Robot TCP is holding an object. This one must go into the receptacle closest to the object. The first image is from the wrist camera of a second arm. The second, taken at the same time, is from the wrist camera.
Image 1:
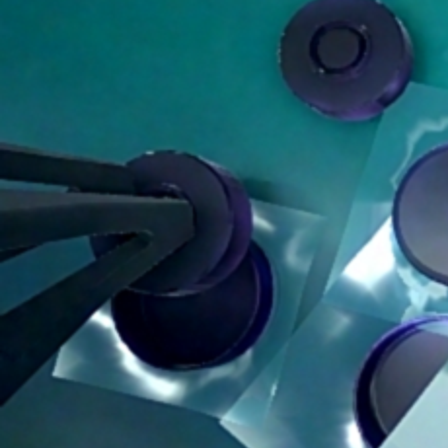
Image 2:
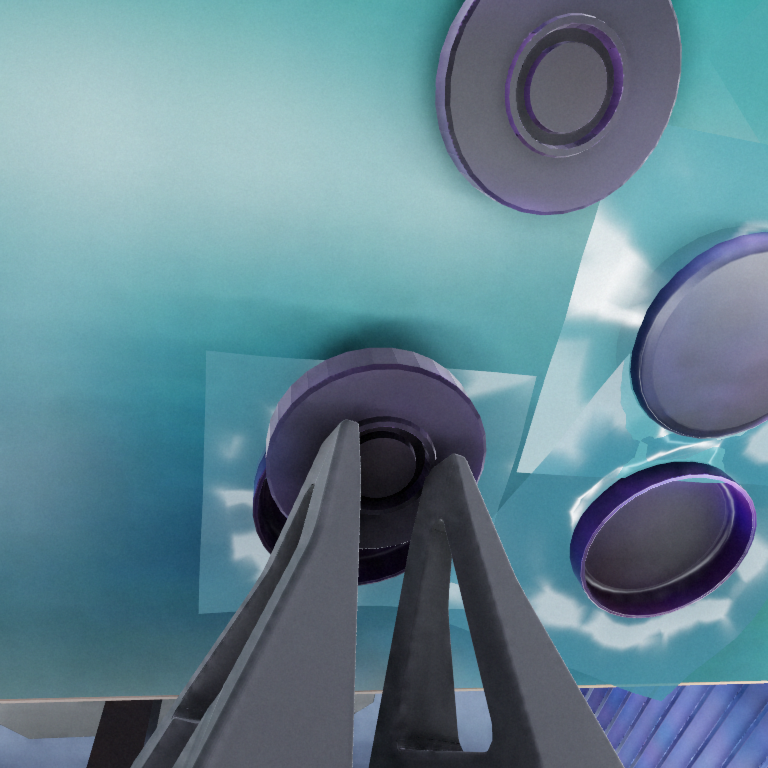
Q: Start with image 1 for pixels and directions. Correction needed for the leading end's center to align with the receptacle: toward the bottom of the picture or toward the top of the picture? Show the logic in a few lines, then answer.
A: Leading end at (188, 226), receptacle at (185, 294)
Gap along the axis ≈ 6.7 mm
Pushed straight in, it lands at (204, 229)
Its miss has a component of 67.3 px toward the top of the picture
Scale that way ≈ 2.45 px/mm
Offset = 67.3 / 2.45 = 27.5 mm
So: Down

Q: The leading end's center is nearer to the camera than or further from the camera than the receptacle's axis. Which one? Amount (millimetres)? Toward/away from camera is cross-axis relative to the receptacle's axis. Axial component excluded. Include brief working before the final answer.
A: Image 1: leading end at (188, 226), receptacle at (185, 294)
Image 2: leading end at (372, 439), receptacle at (359, 508)
Let g be the gap along the axis, d the offset away from image 1's camera, and s the offset downward in image 1
s ≈ -27.5 mm
In image 1 it looks 1.8 mm out along the axis: 0.7 g + 0.71 d + 0.05 s = 1.8
In image 2 it looks 6.6 mm across the axis (right is positive): -0.99 d - 0.17 s = 6.6
Solving: g = 6.5 mm, d = -1.9 mm
So: Nearer, 1.9 mm

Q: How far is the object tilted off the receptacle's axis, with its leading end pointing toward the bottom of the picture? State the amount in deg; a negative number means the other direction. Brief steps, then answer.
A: Leading end at (188, 226)
10 mm back along its center line: (163, 221)
If it were straight, that would be at (163, 221)
The difference has a component of 0.4 px toward the bottom of the picture
At about 2.65 px/mm, that's 0.4 / 2.65 = 0.2 mm
Its tail end leans asin(0.2 / 10) = 1° that way, so its leading end points toward the top of the picture
So: -1

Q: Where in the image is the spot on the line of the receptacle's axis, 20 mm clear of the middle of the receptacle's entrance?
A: (132, 292)

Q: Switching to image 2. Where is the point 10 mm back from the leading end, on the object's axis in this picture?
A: (378, 461)

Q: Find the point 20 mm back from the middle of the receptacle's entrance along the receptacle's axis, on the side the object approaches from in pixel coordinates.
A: (368, 555)

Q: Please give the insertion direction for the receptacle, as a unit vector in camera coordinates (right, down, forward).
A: [-0.15, -0.44, 0.88]

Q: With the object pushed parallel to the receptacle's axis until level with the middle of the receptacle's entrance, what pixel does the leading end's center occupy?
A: (369, 427)
